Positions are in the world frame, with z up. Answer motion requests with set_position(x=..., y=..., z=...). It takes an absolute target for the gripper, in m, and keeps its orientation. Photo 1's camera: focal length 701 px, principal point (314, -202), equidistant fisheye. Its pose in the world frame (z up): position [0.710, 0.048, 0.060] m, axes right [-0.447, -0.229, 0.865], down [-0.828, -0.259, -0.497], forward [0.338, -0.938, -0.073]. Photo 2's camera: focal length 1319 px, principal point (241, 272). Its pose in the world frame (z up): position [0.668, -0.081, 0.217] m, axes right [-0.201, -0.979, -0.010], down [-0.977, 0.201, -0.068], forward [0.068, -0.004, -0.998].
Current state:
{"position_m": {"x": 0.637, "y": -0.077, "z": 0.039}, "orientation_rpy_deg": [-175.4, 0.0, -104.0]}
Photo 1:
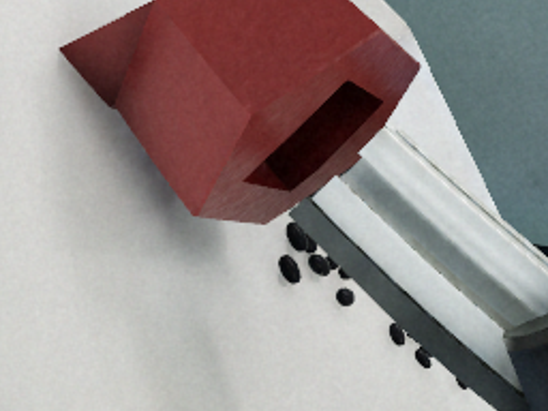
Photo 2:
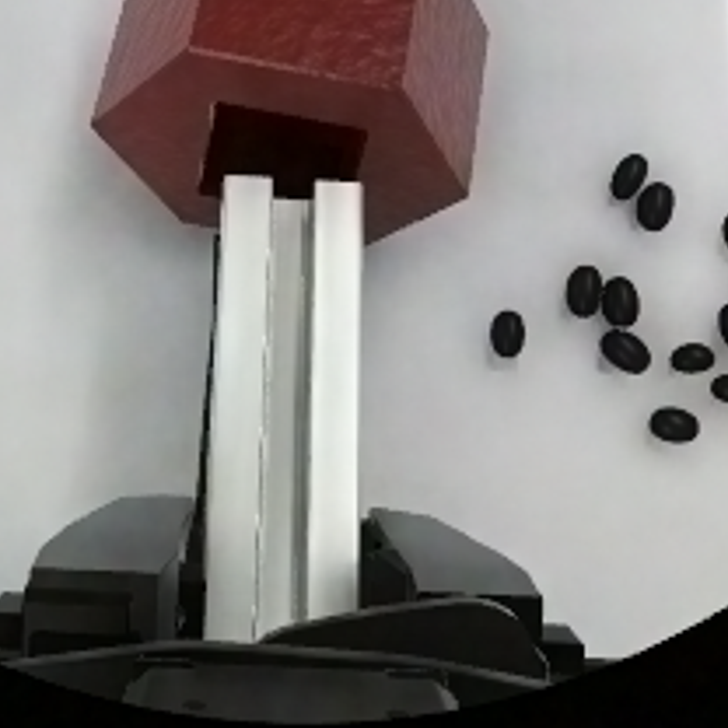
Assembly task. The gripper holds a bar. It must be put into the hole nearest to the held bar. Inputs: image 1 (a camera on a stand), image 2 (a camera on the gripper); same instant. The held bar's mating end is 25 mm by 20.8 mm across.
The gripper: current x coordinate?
0.637 m
